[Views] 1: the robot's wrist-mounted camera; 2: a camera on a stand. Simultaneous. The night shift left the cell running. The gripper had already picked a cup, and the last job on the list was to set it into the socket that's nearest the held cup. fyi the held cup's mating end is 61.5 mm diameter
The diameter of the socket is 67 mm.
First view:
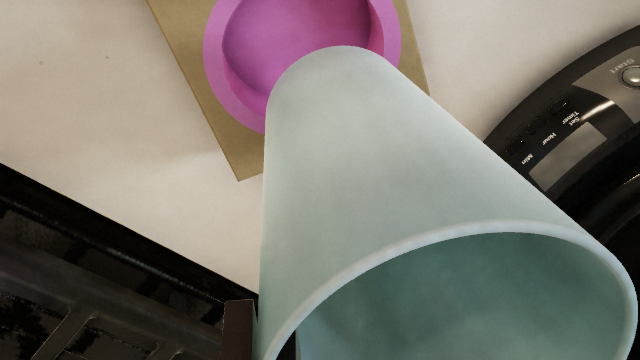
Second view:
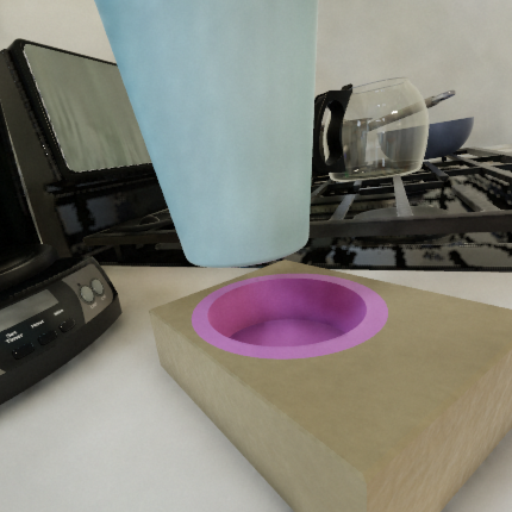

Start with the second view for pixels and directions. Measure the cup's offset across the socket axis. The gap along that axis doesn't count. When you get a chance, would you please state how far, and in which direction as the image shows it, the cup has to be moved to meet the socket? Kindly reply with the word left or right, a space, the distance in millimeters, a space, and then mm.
right 13 mm
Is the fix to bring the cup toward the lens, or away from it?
Toward the lens, 10 mm.
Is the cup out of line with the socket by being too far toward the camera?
No
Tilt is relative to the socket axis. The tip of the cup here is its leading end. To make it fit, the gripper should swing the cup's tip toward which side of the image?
Left
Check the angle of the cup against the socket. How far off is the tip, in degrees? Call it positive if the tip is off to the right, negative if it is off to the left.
+2°
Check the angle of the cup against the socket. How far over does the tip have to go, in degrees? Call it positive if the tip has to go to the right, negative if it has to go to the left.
-2°
